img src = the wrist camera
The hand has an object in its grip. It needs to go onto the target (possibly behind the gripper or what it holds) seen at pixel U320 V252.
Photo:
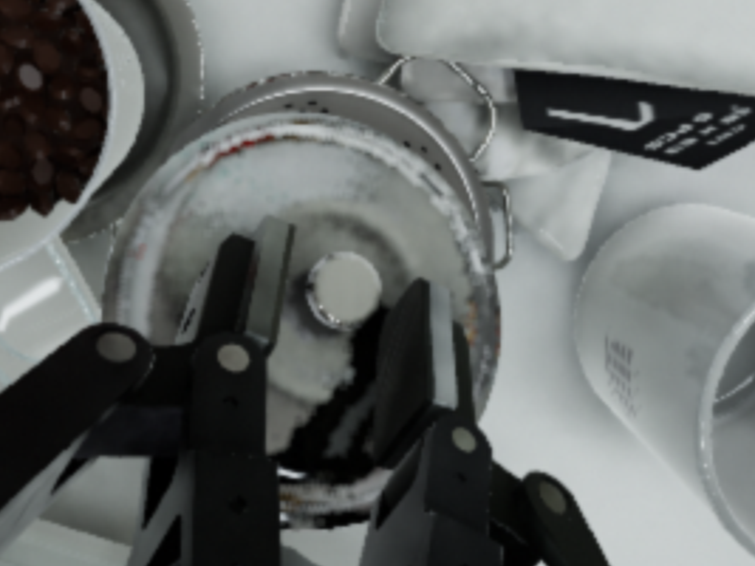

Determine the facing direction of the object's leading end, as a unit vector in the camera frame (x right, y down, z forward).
[-0.44, 0.35, 0.82]
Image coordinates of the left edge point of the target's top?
(133, 257)
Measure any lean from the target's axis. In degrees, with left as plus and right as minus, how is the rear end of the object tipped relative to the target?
-18°
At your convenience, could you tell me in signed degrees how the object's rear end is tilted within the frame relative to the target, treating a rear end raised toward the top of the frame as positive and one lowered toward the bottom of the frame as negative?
+24°
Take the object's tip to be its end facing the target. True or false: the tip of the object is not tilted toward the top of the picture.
True
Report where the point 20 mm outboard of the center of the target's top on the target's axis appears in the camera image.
(322, 266)
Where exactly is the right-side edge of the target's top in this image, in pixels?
(496, 246)
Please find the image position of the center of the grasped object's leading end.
(320, 304)
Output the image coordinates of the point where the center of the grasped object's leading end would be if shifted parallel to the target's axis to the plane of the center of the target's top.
(316, 268)
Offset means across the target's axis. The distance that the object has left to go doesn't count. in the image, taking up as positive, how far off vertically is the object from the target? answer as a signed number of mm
-4.6 mm
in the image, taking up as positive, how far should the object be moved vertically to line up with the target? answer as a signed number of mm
+4.6 mm
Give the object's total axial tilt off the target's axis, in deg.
31 degrees
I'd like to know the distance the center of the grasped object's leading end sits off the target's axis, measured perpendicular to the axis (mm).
4.7 mm
